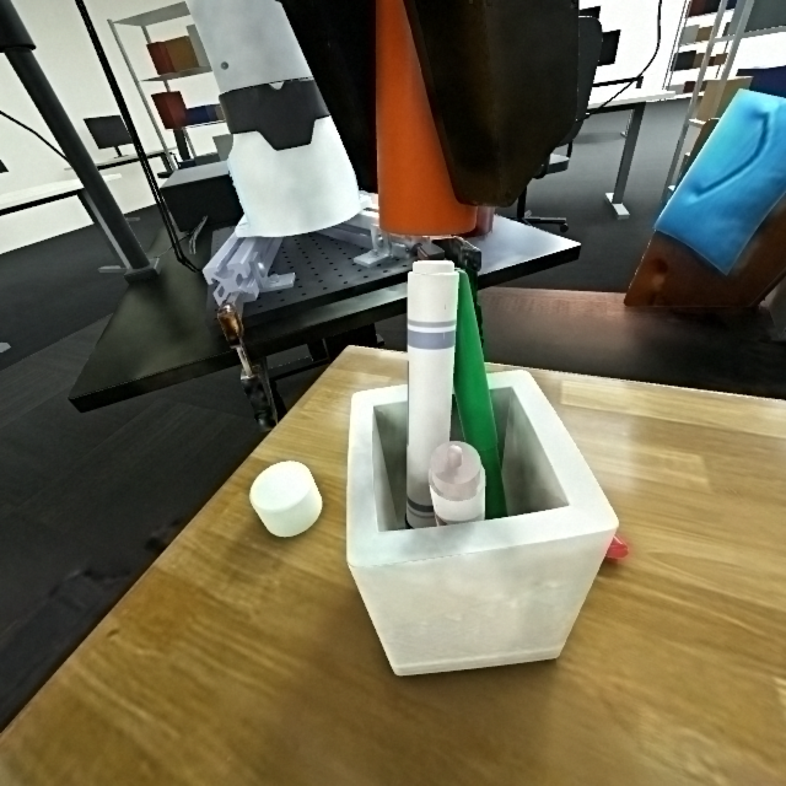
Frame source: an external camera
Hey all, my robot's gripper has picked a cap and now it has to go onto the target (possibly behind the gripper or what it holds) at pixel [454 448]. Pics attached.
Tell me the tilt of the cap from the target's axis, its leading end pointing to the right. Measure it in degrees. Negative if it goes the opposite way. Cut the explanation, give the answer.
-6
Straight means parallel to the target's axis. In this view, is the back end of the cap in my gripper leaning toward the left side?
No
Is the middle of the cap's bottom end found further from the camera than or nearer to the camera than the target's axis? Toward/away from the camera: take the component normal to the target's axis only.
Further
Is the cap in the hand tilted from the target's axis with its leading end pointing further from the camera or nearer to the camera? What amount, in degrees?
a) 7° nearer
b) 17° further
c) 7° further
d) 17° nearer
a
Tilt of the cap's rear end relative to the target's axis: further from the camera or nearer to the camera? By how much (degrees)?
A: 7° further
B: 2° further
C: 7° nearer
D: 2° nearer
A
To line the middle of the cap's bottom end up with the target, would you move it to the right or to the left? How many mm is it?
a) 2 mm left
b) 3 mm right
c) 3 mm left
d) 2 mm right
b
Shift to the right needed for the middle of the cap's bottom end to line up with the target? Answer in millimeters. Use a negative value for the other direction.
3
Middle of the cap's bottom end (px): [426, 227]
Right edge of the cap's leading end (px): [475, 227]
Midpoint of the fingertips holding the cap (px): [455, 162]
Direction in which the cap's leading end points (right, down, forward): [0.01, 0.84, 0.55]
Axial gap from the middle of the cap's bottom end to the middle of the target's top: 46 mm
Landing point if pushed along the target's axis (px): [439, 425]
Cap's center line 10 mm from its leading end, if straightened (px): [422, 157]
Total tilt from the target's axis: 9°
